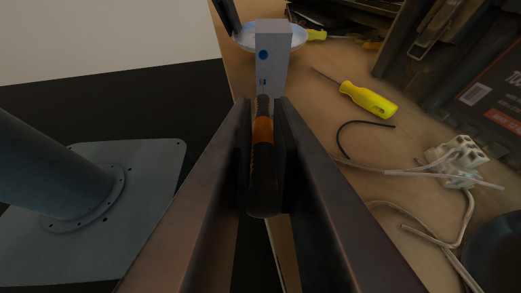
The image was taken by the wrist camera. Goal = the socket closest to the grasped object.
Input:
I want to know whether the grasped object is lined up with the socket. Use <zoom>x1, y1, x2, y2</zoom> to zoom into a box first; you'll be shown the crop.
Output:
<zoom>220, 30, 320, 130</zoom>
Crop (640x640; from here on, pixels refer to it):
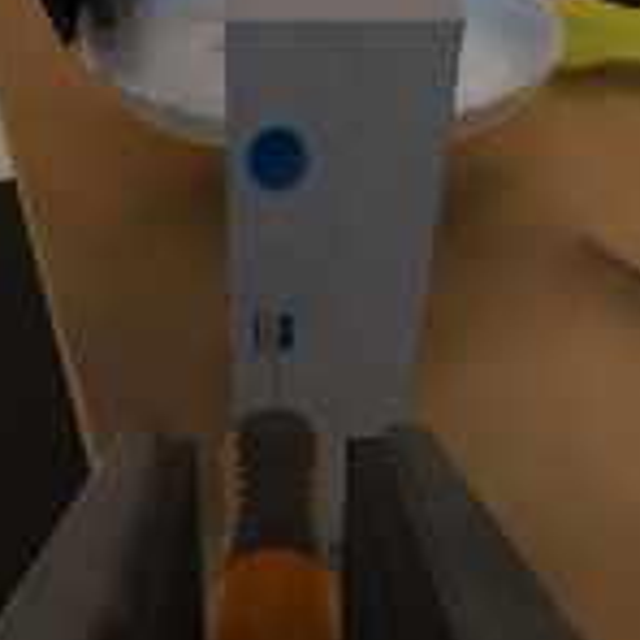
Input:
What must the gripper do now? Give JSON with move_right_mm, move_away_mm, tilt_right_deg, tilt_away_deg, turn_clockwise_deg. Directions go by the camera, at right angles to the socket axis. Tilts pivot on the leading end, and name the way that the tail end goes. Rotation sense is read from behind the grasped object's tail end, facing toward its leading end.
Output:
{"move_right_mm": 2.7, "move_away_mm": -8.1, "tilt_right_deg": 1, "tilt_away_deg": 7, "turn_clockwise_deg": 0}
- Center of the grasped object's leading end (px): (270, 314)
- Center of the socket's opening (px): (277, 160)
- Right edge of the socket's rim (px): (306, 157)
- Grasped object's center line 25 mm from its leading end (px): (272, 389)
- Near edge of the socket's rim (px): (275, 129)
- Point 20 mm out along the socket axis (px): (281, 217)
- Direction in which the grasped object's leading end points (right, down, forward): [0.00, -0.71, 0.70]
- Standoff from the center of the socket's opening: 34 mm
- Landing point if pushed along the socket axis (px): (265, 209)
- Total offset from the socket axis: 8 mm
